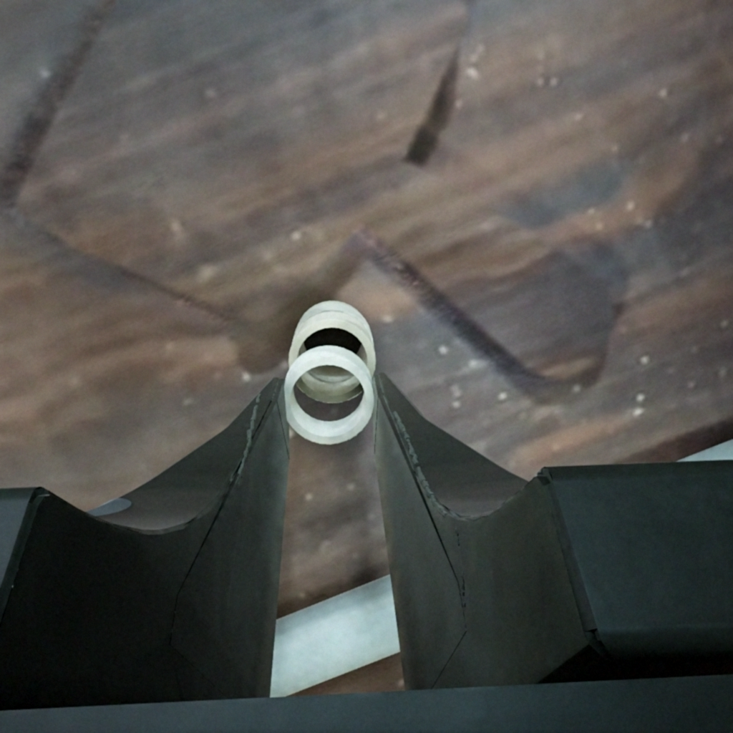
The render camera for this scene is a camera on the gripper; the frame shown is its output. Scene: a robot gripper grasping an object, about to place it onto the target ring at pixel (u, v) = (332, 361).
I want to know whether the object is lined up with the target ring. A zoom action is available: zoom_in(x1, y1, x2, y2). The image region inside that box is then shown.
zoom_in(200, 290, 400, 490)
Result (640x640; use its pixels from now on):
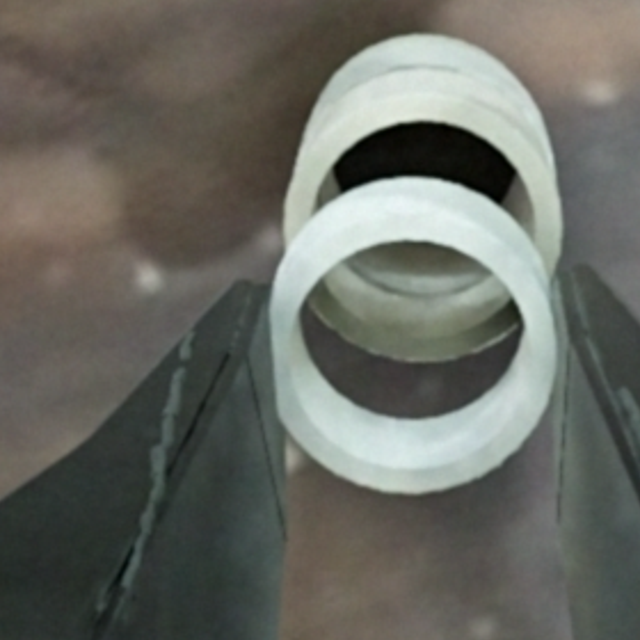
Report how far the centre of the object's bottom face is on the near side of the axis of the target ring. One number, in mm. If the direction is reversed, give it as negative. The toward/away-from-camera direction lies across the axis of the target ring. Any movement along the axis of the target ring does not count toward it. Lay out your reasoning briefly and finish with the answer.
Leading end at [412, 313], target ring at [423, 230]
Gap along the axis ≈ 2.3 mm
Pushed straight on, it lands at [413, 305]
Its miss has a component of 75.4 px to the far side
Scale that way ≈ 12.61 px/mm
Offset = 75.4 / 12.61 = 6.0 mm
Final answer: -6.0
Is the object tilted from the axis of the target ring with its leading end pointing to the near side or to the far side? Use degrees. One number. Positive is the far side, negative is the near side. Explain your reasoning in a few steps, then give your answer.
If it were straight, the object would be seen about 17° from end-on
It's seen about 17° from end-on
Its back end leans 17 - 17 = 0°
Final answer: 0
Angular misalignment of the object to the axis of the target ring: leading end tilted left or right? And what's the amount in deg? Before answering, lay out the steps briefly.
Leading end at [412, 313]
10 mm back along its center line: [410, 355]
If it were straight, that would be at [410, 354]
The difference has a component of 0.7 px left
At about 14.11 px/mm, that's 0.7 / 14.11 = 0.0 mm
Its back end leans asin(0.0 / 10) = 0° that way
Final answer: 0 degrees
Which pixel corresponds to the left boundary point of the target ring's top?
[282, 224]
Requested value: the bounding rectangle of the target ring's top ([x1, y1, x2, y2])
[284, 92, 562, 361]
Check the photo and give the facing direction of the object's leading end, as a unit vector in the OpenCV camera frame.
[-0.04, -0.26, 0.96]
